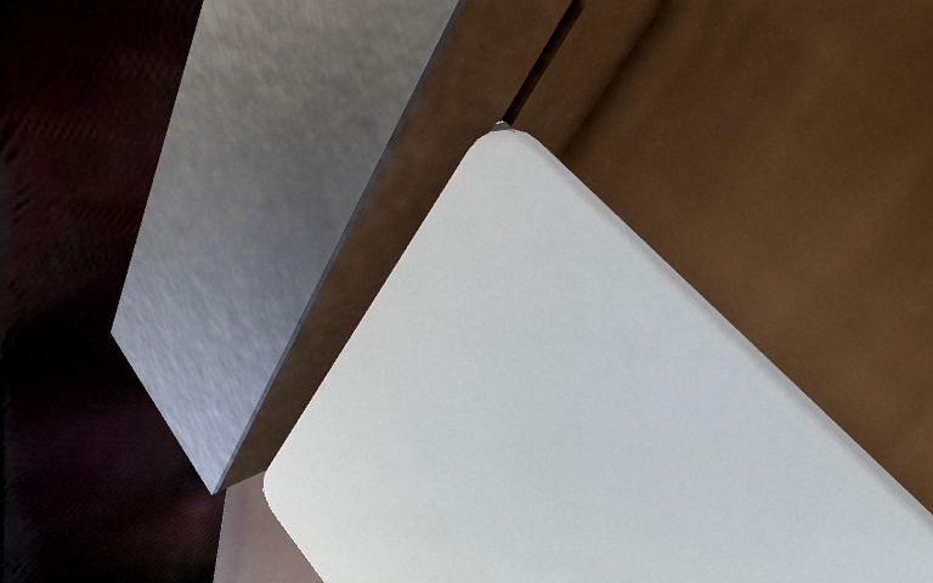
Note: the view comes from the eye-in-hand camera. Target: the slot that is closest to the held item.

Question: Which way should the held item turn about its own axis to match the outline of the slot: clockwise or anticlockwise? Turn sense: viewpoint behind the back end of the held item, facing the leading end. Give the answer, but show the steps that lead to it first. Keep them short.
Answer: Across its leading end, its midline runs from (266, 475) to (485, 129)
Matched to the slot, that would run from (273, 471) to (477, 130)
So it's rolled about 3° clockwise
Answer: anticlockwise

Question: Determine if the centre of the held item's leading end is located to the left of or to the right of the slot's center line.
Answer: left

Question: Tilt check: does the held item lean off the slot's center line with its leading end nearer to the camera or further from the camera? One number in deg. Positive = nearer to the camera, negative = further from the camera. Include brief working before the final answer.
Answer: Leading end at (355, 335)
30 mm back along its center line: (492, 497)
If it were straight, that would be at (484, 503)
The difference has a component of 2.7 px further from the camera
At about 1.44 px/mm, that's 2.7 / 1.44 = 1.9 mm
Its back end leans asin(1.9 / 30) = 4° that way, so its leading end points nearer to the camera
Answer: +4

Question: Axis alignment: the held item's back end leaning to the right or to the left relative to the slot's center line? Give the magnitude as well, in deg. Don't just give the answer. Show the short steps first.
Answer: Leading end at (355, 335)
30 mm back along its center line: (492, 497)
If it were straight, that would be at (484, 503)
The difference has a component of 7.6 px to the right
At about 7.6 px/mm, that's 7.6 / 7.6 = 1.0 mm
Its back end leans asin(1.0 / 30) = 2° that way, so its leading end points to the left
Answer: right, 2 degrees

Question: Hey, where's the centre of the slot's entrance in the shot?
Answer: (483, 160)

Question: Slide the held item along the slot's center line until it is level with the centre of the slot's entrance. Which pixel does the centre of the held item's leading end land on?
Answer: (322, 293)

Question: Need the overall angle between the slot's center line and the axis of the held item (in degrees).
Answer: 4 degrees
